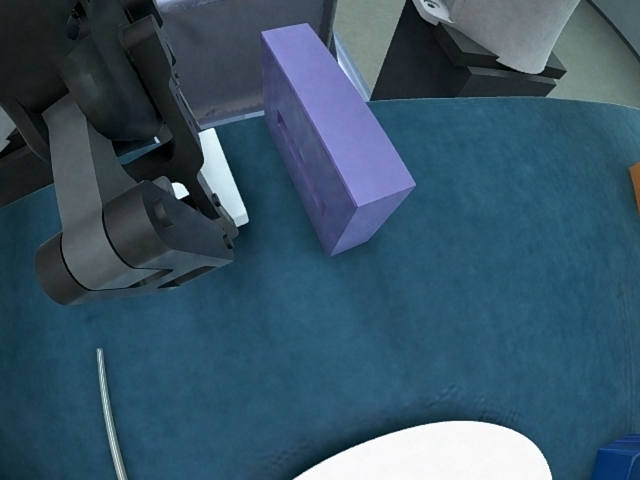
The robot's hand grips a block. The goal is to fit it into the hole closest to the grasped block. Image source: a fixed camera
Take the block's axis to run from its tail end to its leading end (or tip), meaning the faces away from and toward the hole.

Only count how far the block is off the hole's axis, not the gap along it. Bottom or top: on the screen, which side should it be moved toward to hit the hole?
bottom
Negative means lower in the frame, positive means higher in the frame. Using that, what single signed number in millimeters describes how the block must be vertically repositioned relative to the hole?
-5.7 mm
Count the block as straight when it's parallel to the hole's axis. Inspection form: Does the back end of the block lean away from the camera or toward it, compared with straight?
The back end leans 2° toward the camera.
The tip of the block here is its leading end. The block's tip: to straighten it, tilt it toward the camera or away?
Toward, by 2°.
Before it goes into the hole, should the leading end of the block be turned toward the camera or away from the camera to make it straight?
toward
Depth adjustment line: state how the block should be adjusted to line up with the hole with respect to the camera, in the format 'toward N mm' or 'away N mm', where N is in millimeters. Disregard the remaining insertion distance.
toward 23.0 mm
